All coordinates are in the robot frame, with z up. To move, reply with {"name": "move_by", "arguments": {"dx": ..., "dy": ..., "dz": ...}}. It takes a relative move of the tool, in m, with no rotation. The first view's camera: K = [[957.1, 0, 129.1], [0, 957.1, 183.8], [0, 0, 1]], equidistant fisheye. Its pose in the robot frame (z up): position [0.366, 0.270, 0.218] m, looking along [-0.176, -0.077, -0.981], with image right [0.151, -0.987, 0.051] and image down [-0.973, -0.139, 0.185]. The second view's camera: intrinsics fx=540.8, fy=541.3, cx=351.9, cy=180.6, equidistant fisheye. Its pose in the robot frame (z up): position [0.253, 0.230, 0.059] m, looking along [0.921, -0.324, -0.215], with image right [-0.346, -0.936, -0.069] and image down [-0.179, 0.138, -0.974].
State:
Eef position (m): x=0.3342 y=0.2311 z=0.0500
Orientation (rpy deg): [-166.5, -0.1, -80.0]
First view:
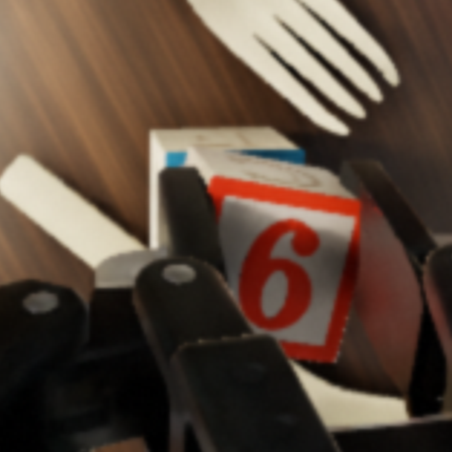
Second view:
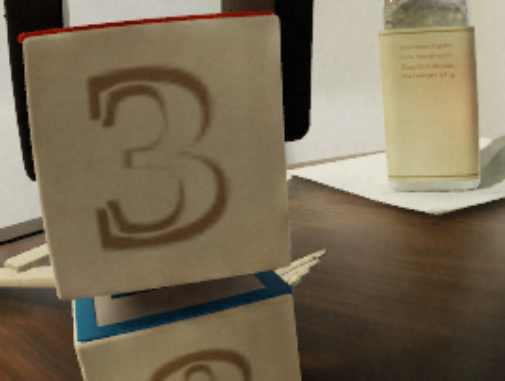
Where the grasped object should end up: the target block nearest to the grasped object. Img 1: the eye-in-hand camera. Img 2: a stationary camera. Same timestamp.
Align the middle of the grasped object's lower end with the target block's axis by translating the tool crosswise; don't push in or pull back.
{"name": "move_by", "arguments": {"dx": 0.0007, "dy": 0.0016, "dz": 0.0000}}
